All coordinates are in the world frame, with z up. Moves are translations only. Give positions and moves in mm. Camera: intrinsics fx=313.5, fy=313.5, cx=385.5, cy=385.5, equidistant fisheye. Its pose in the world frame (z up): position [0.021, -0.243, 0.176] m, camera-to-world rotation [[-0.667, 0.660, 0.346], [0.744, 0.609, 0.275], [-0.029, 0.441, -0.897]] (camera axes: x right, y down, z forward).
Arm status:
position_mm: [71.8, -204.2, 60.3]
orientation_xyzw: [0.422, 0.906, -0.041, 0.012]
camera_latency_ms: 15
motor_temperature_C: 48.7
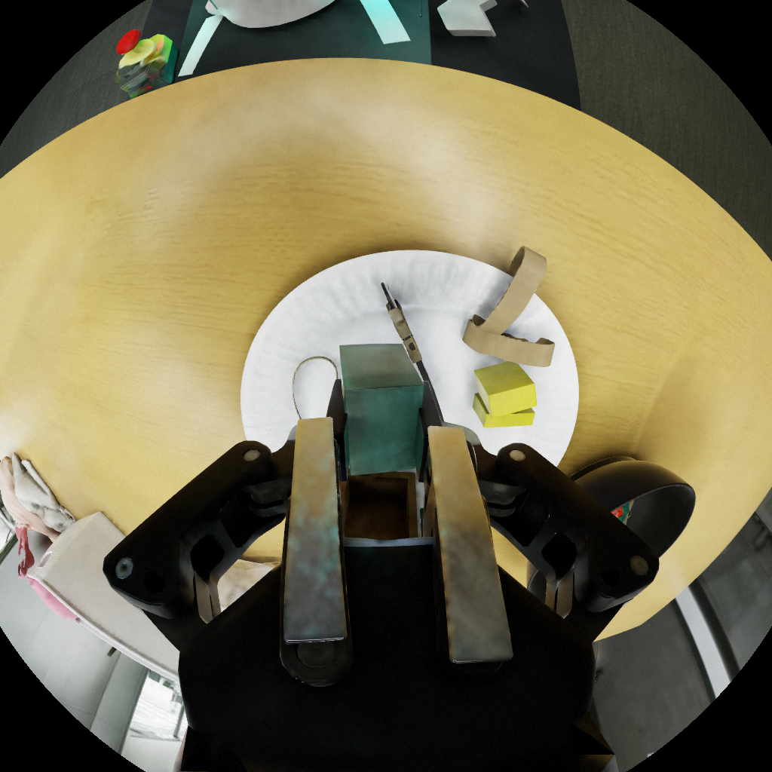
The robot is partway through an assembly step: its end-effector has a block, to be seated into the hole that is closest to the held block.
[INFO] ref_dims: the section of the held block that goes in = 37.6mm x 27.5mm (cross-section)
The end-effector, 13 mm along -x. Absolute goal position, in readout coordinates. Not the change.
[58.8, -204.2, 60.3]
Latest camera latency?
15 ms
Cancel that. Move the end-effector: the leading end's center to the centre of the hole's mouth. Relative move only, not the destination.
[12.1, 11.2, 22.5]
